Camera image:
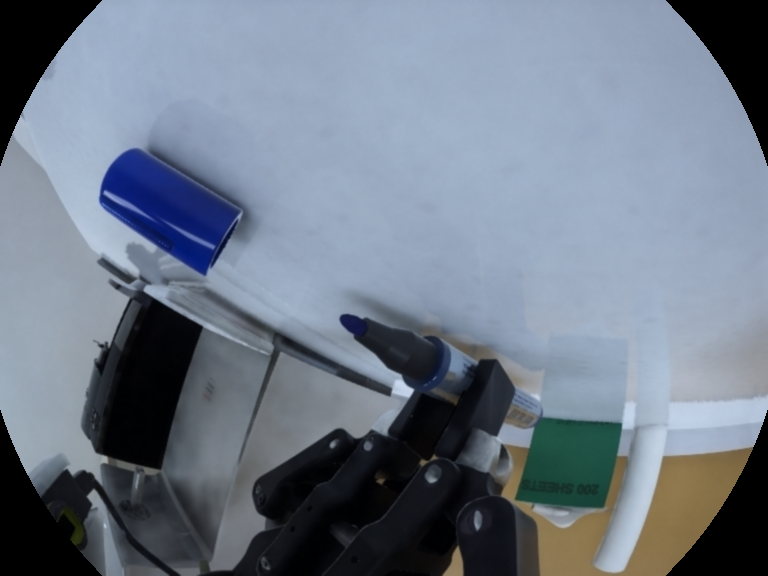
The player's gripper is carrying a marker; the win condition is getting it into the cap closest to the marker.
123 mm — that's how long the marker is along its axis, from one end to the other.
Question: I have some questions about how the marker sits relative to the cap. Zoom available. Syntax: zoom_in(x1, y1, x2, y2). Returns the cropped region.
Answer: zoom_in(120, 90, 390, 360)
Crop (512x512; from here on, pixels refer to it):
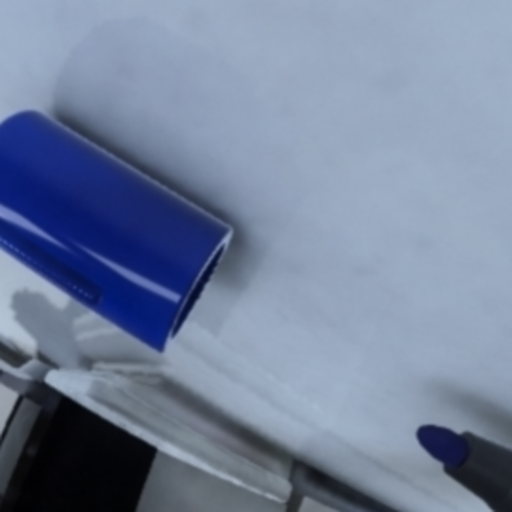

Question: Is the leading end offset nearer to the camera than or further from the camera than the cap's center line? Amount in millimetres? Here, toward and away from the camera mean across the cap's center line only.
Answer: Can't tell exactly from this view: somewhere between 6.0 mm nearer and 6.0 mm further. I'd look again from closer, or from another side.
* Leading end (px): (417, 429)
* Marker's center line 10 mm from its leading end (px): (473, 461)
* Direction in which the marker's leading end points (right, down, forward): [-0.74, -0.50, -0.46]
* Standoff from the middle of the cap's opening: 33.9 mm
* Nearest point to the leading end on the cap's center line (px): (415, 414)
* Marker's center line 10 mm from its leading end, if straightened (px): (474, 459)
